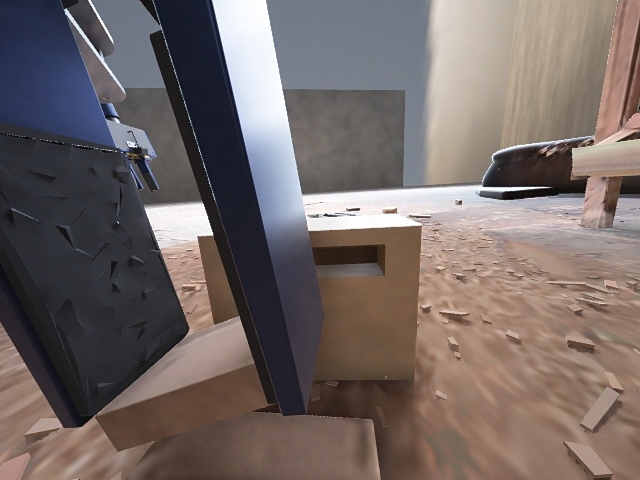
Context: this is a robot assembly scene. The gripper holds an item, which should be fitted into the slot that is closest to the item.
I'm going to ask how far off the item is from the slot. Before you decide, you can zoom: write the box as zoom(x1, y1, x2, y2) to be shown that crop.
zoom(100, 100, 480, 480)
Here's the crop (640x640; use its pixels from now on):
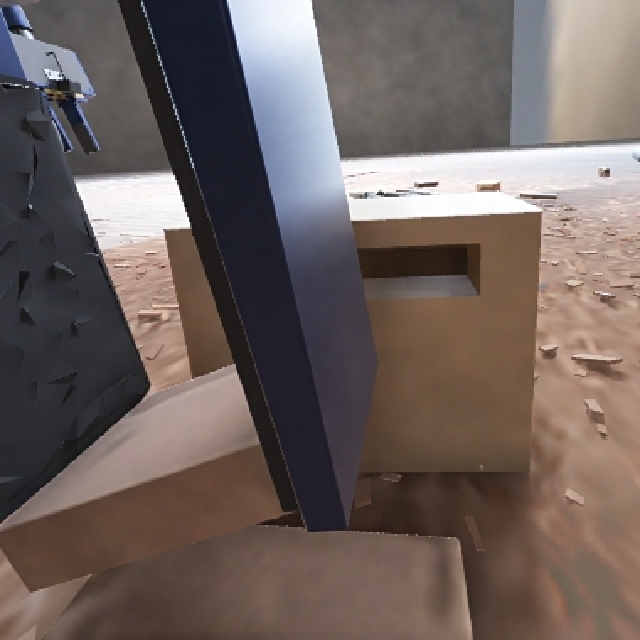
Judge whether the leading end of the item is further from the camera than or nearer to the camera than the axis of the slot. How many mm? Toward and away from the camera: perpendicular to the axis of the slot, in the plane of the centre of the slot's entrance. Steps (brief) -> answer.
Leading end at (244, 384), slot at (393, 273)
Gap along the axis ≈ 25.9 mm
Pushed straight in, it lands at (286, 314)
Its miss has a component of 72.4 px further from the camera
Scale that way ≈ 4.13 px/mm
Offset = 72.4 / 4.13 = 17.5 mm
Final answer: further, 17.5 mm
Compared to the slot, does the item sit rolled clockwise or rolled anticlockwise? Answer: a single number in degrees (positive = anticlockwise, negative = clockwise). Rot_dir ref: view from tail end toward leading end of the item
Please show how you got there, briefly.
Across its leading end, its midline runs from (233, 362) to (254, 405)
Matched to the slot, that would run from (241, 361) to (246, 406)
So it's rolled about 20° anticlockwise
Final answer: +20
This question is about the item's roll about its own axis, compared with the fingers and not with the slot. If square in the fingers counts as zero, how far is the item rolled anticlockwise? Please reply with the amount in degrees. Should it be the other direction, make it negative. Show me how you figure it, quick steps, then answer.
Across its leading end, its midline runs from (233, 362) to (254, 405)
Square in the fingers, that would run from (237, 361) to (250, 406)
So it's rolled about 10° anticlockwise
Final answer: +10
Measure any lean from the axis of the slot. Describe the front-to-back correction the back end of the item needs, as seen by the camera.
Leaning away from the camera
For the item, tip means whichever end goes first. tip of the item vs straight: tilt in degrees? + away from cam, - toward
+3°
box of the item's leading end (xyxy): [147, 328, 345, 435]
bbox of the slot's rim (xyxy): [306, 242, 480, 302]
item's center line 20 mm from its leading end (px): (170, 488)
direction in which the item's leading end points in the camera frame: [0.07, -0.18, 0.98]
